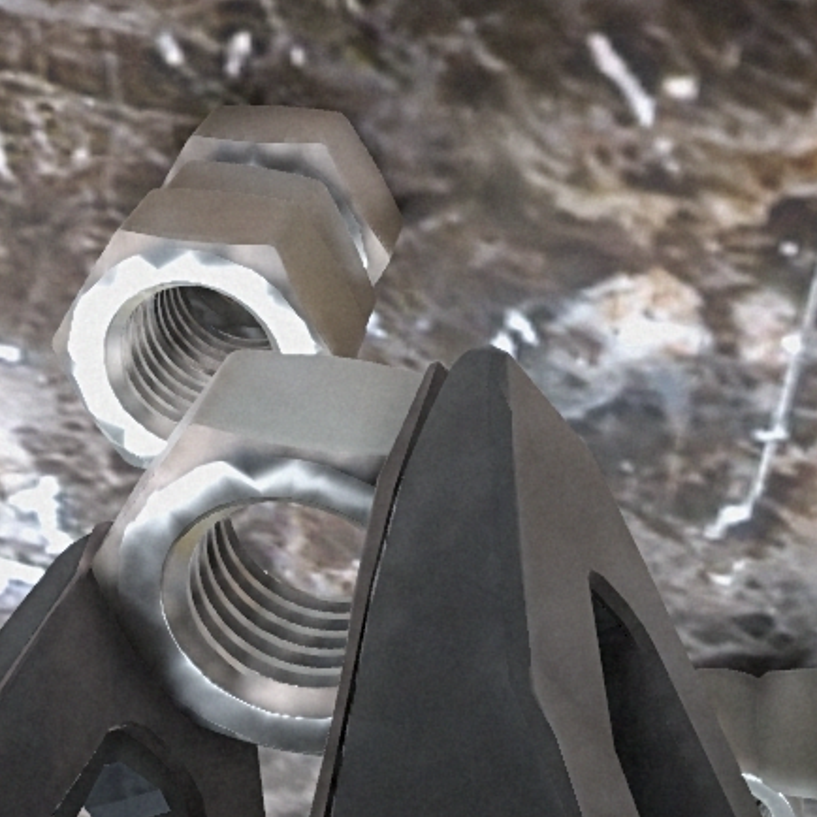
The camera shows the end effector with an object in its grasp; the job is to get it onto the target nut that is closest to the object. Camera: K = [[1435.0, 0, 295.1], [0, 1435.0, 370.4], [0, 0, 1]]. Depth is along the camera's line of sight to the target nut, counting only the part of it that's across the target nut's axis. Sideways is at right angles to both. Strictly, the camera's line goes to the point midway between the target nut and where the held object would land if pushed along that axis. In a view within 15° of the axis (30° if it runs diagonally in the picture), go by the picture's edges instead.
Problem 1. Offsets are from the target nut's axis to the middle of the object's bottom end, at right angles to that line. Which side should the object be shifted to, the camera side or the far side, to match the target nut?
The far side, 10.0 mm.
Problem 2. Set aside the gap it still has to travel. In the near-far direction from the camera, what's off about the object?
It's too near the camera.
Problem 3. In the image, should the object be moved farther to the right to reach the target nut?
No
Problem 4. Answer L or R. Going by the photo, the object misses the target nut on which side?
R
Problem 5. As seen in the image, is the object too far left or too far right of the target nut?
Too far right
